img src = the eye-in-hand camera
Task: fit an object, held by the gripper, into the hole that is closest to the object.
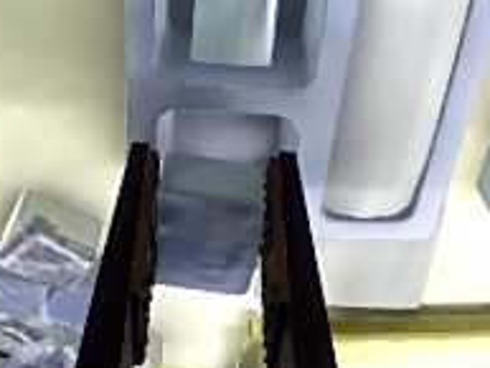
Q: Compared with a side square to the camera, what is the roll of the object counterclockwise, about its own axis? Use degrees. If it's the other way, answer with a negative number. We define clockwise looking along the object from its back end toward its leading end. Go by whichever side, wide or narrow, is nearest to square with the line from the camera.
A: -7.8

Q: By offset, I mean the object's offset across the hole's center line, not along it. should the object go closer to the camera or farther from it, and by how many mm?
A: closer to the camera, 2.0 mm

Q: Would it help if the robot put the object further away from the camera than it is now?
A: No

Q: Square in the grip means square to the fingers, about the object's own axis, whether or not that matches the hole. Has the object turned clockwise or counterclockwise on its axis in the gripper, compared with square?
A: Clockwise

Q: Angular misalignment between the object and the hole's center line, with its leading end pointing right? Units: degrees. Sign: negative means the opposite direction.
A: -0.2

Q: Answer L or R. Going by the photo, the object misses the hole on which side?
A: L

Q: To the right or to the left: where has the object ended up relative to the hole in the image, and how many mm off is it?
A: To the left, 4.3 mm

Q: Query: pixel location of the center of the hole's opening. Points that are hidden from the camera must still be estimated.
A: (224,165)

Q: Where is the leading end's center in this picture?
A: (207,203)

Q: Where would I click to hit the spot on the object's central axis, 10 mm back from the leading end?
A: (205,228)

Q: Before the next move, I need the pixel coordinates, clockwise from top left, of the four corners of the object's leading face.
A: (163,146), (271,164), (246,253), (147,238)

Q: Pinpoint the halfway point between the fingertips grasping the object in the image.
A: (211,190)

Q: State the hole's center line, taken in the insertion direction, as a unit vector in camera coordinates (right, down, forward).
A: [-0.04, -0.52, 0.85]

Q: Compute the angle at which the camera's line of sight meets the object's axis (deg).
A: 40.2

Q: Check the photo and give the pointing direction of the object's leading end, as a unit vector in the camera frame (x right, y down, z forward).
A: [-0.05, -0.47, 0.88]

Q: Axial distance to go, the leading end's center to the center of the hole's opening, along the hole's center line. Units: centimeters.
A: 1.31 cm

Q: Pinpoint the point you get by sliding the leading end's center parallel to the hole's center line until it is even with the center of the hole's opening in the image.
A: (208,170)
